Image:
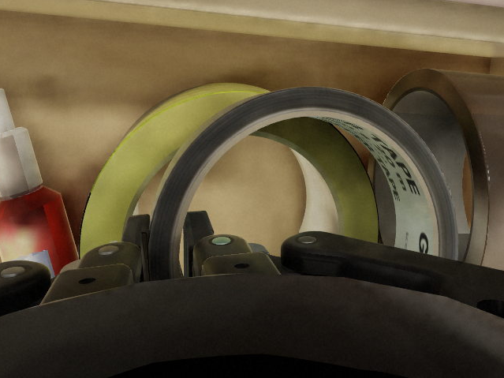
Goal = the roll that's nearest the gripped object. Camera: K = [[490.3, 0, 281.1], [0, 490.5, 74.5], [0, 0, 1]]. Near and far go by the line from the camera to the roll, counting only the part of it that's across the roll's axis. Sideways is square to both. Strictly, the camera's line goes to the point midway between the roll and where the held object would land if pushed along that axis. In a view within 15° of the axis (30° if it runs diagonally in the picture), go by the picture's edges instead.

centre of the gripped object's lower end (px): (292, 228)
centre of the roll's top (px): (237, 241)
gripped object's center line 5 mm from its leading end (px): (296, 232)
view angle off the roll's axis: 22°
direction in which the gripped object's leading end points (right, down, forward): [-0.23, 0.08, 0.97]
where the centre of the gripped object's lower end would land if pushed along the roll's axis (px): (283, 214)
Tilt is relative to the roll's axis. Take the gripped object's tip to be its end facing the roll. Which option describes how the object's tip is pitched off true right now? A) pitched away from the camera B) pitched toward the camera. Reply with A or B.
A
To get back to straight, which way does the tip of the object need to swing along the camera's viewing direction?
Toward the camera
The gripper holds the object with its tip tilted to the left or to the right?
The tip is tilted to the left.
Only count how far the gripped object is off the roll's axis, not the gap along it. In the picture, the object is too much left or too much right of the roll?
Too much right
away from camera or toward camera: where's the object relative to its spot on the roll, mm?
toward camera, 1.4 mm
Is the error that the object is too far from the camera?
No
